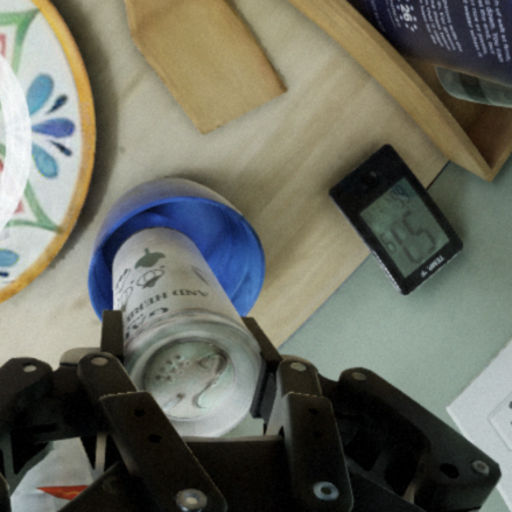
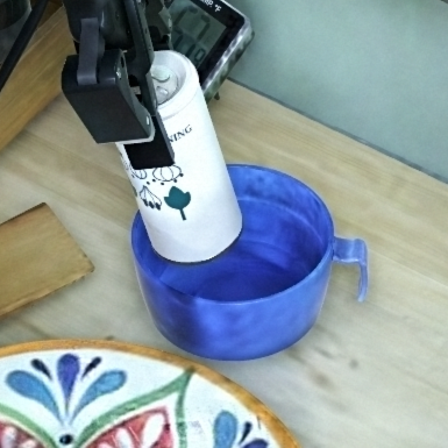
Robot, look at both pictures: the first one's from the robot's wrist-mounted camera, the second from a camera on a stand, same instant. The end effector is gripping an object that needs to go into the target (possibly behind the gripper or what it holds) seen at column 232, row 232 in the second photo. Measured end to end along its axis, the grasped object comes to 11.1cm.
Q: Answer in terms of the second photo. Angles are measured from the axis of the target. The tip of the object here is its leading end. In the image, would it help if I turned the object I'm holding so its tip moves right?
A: No

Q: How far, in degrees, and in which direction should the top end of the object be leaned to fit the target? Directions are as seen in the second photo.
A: 11° to the right

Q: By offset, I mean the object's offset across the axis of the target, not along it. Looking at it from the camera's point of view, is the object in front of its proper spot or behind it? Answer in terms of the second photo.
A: front

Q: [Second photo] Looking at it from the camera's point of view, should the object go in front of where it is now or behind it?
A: behind

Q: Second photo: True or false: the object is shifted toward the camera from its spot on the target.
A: True

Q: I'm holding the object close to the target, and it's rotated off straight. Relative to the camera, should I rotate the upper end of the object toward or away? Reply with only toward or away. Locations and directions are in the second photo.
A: away

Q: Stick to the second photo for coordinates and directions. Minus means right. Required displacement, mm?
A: -18.8 mm

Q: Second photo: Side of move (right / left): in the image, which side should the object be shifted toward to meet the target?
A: Right
